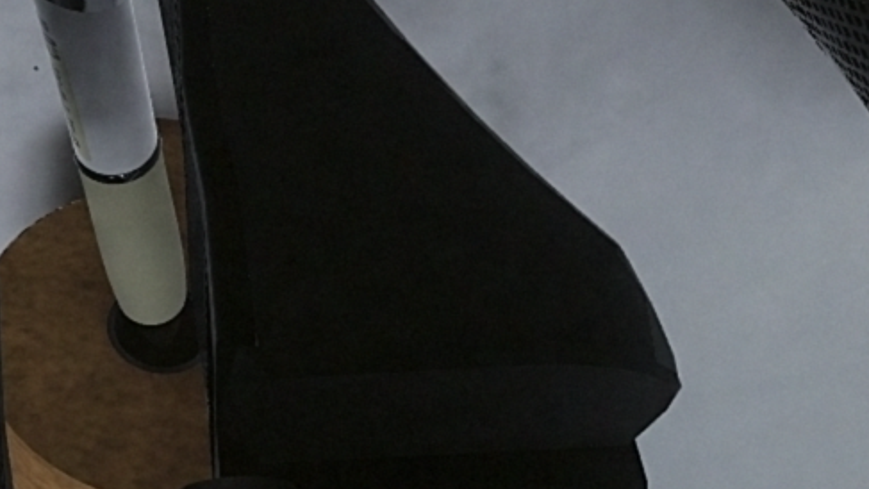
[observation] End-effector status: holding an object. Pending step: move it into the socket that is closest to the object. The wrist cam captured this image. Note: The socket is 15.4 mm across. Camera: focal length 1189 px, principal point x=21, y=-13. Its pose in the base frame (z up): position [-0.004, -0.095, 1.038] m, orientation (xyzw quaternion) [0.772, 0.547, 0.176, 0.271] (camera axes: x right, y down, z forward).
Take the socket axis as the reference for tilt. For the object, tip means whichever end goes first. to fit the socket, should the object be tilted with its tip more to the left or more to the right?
left

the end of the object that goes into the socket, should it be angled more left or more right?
left

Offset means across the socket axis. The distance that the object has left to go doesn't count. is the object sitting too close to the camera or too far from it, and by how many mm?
too close to the camera, 2.8 mm

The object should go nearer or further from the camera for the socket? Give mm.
Further, 2.8 mm.

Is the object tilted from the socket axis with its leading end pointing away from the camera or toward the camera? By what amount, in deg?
10.7° away

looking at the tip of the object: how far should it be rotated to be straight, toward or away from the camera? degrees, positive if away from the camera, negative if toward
-10.7°

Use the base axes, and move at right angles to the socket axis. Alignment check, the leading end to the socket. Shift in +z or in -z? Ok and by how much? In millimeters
2.8 mm -z

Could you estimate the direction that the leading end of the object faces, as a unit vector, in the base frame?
[0.98, -0.15, -0.16]

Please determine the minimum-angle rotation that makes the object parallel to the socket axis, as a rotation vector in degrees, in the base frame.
[-3, -9, -10]

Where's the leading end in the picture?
x=162, y=337

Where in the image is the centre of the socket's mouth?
x=160, y=327

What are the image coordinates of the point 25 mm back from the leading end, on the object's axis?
x=143, y=259

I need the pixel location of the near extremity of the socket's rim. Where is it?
x=157, y=366

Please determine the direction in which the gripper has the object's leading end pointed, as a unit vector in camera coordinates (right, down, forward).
[0.19, 0.67, 0.71]

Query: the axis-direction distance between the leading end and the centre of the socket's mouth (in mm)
1.1

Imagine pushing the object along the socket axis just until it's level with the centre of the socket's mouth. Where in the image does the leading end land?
x=161, y=341

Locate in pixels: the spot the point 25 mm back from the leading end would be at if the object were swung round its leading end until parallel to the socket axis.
x=171, y=235
